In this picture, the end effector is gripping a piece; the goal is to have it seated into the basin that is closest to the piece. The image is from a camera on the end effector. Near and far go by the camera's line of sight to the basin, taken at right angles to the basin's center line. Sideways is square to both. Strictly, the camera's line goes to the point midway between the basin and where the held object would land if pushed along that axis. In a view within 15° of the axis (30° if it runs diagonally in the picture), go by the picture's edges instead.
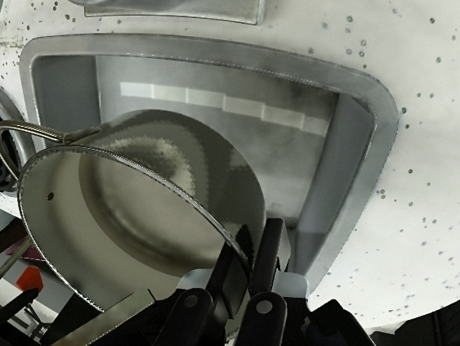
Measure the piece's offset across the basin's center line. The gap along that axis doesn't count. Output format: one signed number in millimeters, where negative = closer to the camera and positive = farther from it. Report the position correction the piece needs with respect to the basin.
7.7
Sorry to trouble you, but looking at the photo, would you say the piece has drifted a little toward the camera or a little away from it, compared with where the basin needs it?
toward
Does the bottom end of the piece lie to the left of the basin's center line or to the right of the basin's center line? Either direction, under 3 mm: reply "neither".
Right
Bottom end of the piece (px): x=171, y=196
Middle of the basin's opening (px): x=166, y=179
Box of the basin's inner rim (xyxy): [27, 55, 383, 295]
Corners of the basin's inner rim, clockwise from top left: x=27, y=55, x=383, y=106, x=294, y=295, x=63, y=217
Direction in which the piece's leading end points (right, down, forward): [0.38, -0.59, 0.71]
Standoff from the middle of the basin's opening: 18.5 mm
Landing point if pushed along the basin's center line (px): x=182, y=179
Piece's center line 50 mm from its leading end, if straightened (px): x=131, y=254
